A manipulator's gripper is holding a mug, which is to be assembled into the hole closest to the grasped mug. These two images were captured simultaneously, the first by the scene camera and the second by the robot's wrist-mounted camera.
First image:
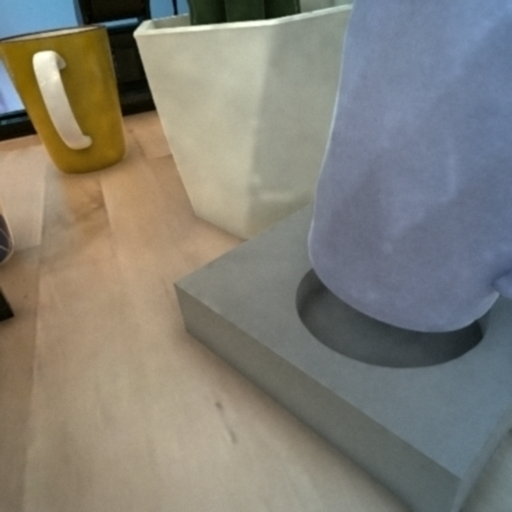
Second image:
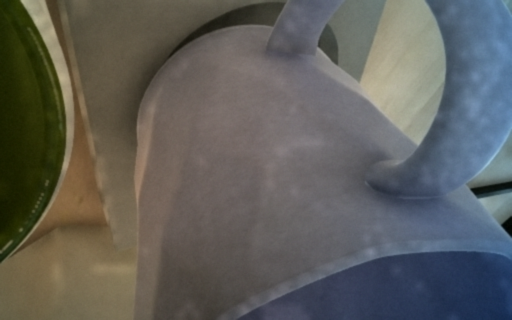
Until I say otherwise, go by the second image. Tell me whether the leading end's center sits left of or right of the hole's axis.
Left
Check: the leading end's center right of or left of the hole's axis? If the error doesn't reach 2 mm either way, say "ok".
Left
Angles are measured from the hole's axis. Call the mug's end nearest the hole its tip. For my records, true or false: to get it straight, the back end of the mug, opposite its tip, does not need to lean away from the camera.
False
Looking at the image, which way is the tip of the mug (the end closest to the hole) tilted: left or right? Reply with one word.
right
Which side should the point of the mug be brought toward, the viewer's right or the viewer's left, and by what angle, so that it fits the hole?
The viewer's left, 4°
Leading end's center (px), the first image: (393, 268)
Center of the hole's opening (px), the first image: (387, 297)
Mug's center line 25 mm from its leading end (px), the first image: (417, 213)
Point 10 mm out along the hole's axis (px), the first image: (389, 276)
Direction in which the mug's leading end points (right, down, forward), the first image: [-0.17, 0.80, 0.57]
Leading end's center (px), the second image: (241, 119)
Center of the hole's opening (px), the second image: (247, 93)
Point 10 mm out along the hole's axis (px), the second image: (258, 112)
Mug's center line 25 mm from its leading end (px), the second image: (260, 163)
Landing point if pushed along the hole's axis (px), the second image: (231, 100)
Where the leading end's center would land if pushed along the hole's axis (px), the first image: (391, 287)
